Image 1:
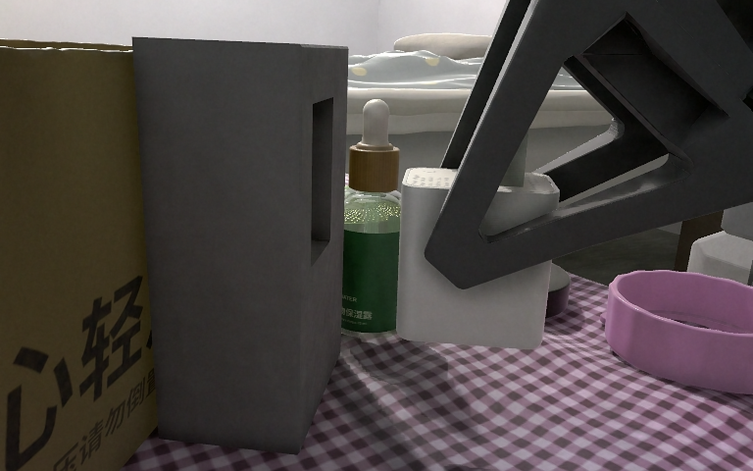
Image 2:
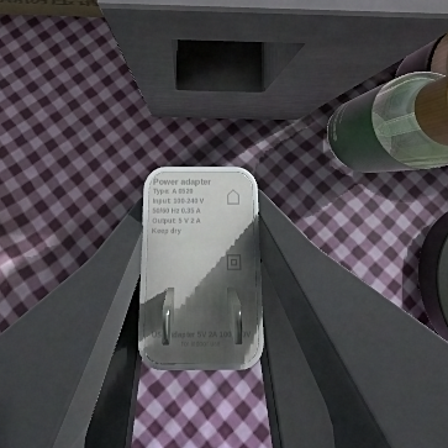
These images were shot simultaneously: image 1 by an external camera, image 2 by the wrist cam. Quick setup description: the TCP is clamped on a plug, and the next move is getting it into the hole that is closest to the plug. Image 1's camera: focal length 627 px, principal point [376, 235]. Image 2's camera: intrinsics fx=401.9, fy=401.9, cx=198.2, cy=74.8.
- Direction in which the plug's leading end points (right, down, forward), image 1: [-0.99, -0.06, 0.10]
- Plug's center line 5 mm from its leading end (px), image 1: [418, 252]
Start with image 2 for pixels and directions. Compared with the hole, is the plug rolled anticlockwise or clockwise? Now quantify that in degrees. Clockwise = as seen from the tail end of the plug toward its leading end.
Anticlockwise, 1.2°
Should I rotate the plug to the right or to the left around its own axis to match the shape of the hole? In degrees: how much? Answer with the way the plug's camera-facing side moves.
Right, 1.2°
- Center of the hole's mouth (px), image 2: [227, 71]
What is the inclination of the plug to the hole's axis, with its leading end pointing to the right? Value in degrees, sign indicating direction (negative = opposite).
-1.1
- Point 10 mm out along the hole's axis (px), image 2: [227, 110]
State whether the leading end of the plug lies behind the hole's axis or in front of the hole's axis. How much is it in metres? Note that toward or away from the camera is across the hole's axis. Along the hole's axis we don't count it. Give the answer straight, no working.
Behind, 0.017 m
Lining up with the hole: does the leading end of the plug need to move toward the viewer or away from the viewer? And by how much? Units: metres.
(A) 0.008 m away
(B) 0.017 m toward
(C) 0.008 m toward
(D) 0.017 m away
B
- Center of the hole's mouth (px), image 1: [322, 179]
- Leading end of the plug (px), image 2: [199, 171]
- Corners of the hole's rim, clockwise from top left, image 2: [170, 39], [305, 43], [263, 92], [175, 90]
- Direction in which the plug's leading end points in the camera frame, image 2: [0.00, -0.96, 0.28]
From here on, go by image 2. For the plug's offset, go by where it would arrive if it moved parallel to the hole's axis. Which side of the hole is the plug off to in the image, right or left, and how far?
Left, 7 mm
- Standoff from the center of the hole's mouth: 0.024 m
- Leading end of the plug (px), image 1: [400, 251]
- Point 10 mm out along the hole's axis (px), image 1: [356, 182]
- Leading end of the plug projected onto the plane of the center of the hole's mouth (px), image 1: [316, 244]
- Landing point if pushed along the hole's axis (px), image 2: [200, 87]
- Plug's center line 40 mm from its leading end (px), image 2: [199, 332]
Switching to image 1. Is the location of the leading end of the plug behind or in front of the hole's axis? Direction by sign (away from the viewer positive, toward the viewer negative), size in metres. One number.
-0.001
